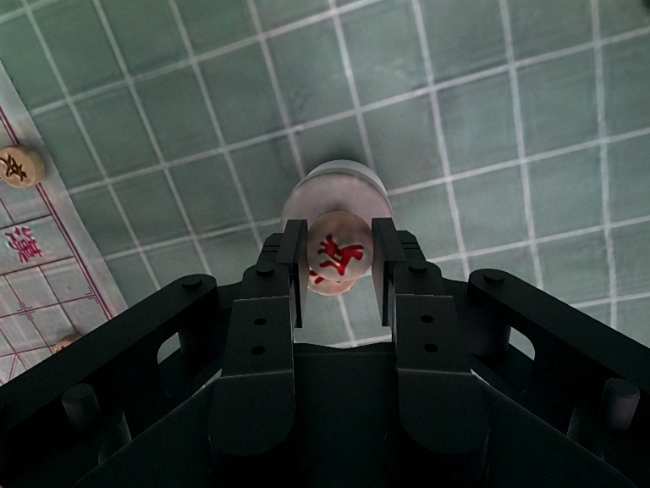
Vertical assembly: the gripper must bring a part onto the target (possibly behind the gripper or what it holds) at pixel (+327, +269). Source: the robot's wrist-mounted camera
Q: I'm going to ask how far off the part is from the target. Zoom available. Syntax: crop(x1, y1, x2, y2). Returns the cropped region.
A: crop(230, 150, 450, 370)
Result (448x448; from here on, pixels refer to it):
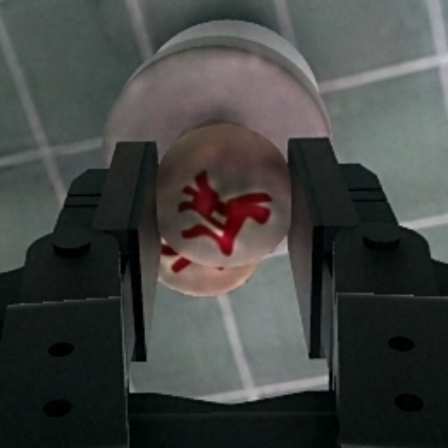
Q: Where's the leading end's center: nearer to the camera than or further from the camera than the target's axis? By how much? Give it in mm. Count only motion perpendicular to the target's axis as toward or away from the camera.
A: 15.7 mm nearer
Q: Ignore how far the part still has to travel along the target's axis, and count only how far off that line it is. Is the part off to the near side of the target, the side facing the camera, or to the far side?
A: near
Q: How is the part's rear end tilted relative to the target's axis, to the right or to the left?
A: Right
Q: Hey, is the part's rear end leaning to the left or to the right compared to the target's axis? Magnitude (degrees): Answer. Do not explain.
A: 7° right
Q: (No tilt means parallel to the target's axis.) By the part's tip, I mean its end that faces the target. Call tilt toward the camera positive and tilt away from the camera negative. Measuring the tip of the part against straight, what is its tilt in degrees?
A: +5°
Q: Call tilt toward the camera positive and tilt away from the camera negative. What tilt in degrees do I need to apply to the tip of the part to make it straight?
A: -5°
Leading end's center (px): (223, 183)
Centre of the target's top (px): (198, 243)
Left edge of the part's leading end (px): (155, 172)
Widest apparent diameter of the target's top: 126 px
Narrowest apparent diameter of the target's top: 113 px
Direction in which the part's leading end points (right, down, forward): [0.02, -0.49, 0.87]
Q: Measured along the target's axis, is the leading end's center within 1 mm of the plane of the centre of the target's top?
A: No
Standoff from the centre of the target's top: 5.3 mm
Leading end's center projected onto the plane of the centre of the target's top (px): (225, 173)
